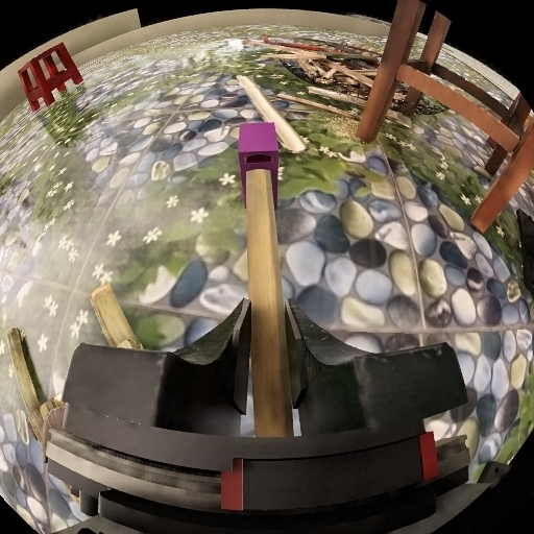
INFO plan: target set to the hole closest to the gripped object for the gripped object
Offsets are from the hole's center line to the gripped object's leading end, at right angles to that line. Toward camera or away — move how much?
3.8 mm toward the camera.

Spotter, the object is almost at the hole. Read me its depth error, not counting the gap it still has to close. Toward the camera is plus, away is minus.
-3.8 mm

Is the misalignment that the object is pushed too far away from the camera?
Yes
